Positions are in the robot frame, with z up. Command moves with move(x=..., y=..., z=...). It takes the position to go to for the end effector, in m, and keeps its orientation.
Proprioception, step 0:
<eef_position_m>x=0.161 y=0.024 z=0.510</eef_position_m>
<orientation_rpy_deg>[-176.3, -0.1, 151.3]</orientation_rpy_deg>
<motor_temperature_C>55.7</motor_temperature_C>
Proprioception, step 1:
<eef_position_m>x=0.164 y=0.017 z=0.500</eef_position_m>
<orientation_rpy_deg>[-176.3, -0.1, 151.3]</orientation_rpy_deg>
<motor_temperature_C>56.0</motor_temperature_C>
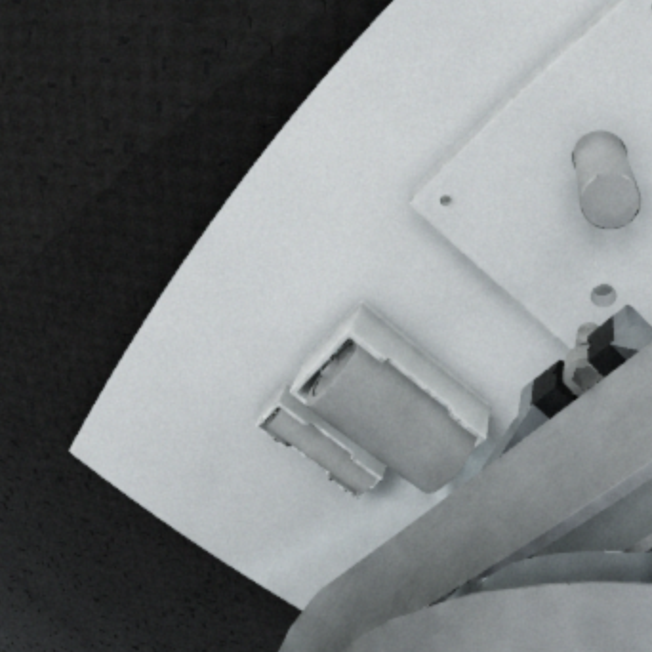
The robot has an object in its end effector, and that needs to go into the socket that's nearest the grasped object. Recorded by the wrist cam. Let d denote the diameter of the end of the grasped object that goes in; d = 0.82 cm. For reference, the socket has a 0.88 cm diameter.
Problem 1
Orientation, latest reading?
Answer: [-176.3, -0.1, 151.3]

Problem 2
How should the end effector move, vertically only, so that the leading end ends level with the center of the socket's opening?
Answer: move(x=0.164, y=0.017, z=0.473)
